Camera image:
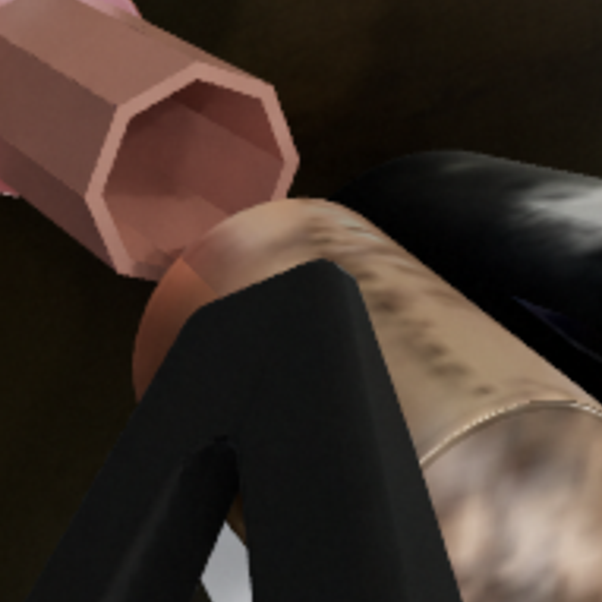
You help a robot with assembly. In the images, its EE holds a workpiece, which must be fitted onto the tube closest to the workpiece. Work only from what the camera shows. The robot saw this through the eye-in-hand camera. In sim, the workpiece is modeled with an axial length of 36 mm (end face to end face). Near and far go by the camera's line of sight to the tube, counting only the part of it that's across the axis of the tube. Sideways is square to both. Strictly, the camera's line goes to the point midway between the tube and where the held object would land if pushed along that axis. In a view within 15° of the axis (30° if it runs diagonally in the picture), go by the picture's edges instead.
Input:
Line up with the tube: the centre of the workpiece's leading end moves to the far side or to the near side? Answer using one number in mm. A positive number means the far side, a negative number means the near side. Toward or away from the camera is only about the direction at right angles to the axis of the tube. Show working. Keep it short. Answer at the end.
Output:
Leading end at (268, 332), tube at (196, 177)
Gap along the axis ≈ 6.7 mm
Pushed straight on, it lands at (230, 304)
Its miss has a component of 100.4 px to the far side
Scale that way ≈ 9.2 px/mm
Offset = 100.4 / 9.2 = 10.9 mm
Final answer: -10.9
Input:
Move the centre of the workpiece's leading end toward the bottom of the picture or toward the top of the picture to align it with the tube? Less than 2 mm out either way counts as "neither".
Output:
up
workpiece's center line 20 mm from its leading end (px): (386, 449)
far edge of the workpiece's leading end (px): (360, 393)
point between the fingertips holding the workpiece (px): (401, 365)
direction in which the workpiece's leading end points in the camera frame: [-0.50, -0.36, 0.79]
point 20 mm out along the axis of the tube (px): (319, 256)
